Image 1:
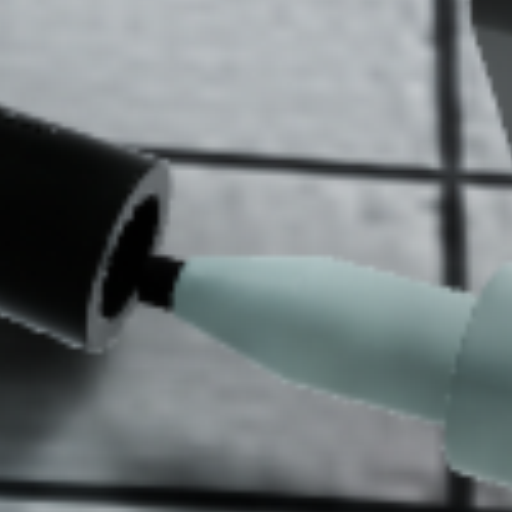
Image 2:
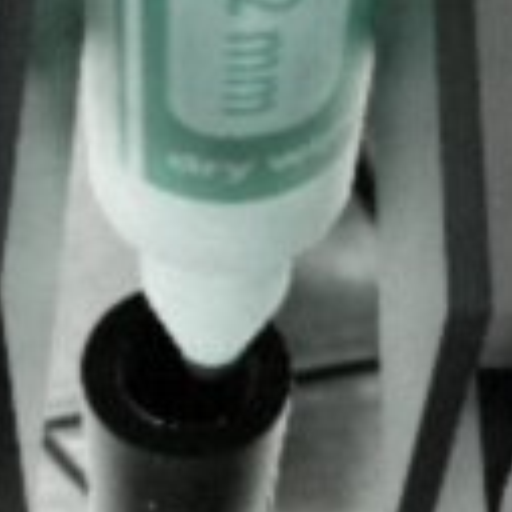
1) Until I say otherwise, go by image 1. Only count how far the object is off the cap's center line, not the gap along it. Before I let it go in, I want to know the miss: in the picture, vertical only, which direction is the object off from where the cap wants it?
Down
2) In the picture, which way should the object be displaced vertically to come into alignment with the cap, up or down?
Up
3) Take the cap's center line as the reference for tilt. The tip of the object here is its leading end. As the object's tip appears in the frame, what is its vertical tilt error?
Tip tilted down
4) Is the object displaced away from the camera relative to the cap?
No
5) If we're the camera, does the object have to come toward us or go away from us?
away from us
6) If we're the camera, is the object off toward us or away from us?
toward us
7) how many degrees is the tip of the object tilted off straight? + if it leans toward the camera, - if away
-5°
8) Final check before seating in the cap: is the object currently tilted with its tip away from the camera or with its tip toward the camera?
It is tilted with its tip 5° away from the camera.
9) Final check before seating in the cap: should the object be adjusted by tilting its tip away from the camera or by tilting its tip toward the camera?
It should be adjusted by tilting its tip 5° toward the camera.
